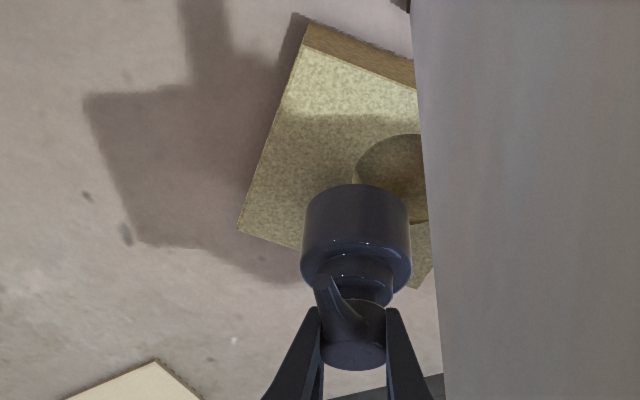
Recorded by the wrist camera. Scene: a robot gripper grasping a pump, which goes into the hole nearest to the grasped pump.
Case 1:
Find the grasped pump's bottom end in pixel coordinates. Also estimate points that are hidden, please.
(356, 219)
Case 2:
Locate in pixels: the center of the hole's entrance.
(407, 182)
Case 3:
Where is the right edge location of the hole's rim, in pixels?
(463, 179)
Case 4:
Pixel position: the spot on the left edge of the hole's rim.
(352, 185)
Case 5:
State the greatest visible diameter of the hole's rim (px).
111 px
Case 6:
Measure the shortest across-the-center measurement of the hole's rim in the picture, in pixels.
91 px
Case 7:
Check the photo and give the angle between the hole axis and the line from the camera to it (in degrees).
34°
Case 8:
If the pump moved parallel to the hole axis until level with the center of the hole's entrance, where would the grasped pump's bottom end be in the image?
(357, 193)
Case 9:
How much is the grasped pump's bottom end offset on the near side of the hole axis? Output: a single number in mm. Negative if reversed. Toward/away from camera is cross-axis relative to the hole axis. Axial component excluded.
-3.6
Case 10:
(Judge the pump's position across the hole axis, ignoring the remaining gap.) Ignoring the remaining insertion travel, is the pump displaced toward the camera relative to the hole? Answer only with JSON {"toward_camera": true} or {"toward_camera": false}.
{"toward_camera": false}
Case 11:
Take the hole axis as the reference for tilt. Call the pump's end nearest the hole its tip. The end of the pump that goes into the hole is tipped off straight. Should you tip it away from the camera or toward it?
away
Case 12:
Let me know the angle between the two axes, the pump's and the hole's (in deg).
12°
